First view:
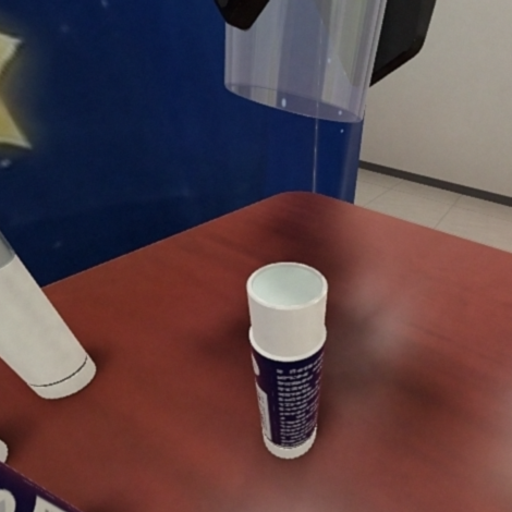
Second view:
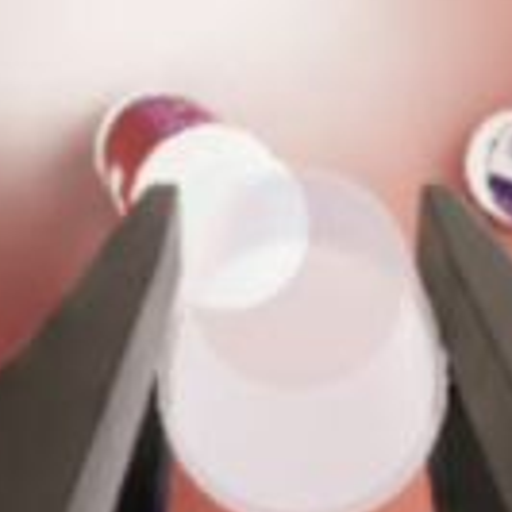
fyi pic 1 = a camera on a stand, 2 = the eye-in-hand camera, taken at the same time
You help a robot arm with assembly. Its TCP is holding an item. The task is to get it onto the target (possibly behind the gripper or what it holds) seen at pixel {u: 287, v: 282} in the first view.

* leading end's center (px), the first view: (296, 105)
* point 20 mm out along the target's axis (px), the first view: (286, 213)
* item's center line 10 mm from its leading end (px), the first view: (304, 35)
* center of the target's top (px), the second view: (233, 227)
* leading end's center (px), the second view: (297, 283)
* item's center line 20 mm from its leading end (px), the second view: (302, 362)
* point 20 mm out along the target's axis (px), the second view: (263, 259)
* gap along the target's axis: 41.1 mm
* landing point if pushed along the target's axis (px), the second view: (226, 212)
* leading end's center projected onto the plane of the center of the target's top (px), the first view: (295, 285)
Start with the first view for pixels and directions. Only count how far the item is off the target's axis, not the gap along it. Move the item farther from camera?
Yes
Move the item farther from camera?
Yes
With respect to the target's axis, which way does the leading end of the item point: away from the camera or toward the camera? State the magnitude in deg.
toward, 12°
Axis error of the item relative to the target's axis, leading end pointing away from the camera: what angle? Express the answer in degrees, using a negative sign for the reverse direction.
-12
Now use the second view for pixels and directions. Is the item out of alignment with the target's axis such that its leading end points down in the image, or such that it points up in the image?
up
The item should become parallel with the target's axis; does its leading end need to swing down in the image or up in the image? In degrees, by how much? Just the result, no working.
down, 6°
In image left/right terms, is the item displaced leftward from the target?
Yes
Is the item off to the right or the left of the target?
It's off to the left.
